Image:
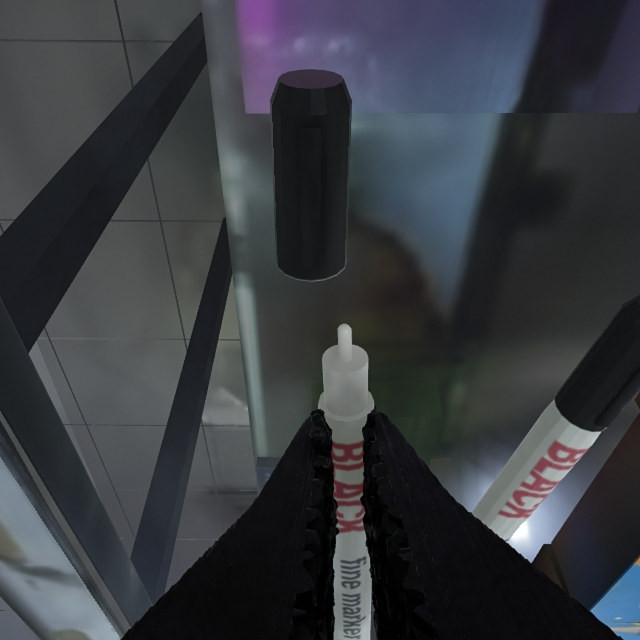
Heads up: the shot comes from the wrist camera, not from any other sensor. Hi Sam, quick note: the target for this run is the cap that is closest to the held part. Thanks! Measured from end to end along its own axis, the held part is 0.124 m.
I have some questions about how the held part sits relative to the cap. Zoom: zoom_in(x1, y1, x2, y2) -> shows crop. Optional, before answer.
zoom_in(210, 220, 480, 490)
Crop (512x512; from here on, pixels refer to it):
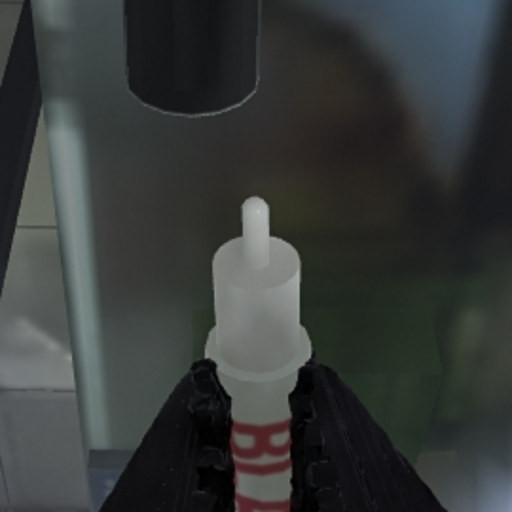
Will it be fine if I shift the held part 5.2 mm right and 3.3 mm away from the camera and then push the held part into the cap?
No. That move goes the wrong way. Tilt the held part's rear end 3° left and 5° away from the camera, pivoting on its leading end. Shift the held part 5.2 mm left and 3.3 mm away from the camera. Then push it straight in.
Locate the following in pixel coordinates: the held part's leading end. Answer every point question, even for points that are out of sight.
(254, 199)
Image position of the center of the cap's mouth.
(192, 80)
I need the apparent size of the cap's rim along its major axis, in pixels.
112 px
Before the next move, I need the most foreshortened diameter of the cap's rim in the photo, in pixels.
63 px
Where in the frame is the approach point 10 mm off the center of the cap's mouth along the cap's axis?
(192, 178)
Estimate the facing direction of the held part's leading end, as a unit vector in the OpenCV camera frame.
[-0.05, -0.82, -0.57]
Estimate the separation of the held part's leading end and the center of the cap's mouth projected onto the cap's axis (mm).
9.3 mm
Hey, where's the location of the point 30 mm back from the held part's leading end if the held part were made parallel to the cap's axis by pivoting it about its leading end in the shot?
(243, 422)
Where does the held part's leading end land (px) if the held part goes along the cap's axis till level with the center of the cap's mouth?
(259, 106)
